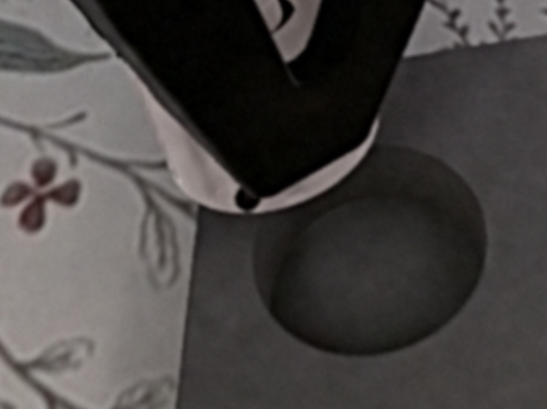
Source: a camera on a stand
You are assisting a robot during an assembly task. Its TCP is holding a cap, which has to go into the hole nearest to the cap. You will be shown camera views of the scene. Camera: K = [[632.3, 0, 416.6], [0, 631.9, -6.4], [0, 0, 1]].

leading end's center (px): [276, 125]
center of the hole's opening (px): [370, 234]
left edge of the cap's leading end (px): [169, 154]
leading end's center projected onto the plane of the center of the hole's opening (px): [283, 155]
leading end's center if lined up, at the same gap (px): [365, 204]

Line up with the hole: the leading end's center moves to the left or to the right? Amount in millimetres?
right, 8.8 mm

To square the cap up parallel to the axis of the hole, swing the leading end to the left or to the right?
left

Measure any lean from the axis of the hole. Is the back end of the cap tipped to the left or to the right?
left

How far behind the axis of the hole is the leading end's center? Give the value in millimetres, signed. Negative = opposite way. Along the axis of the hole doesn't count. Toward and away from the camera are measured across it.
16.2
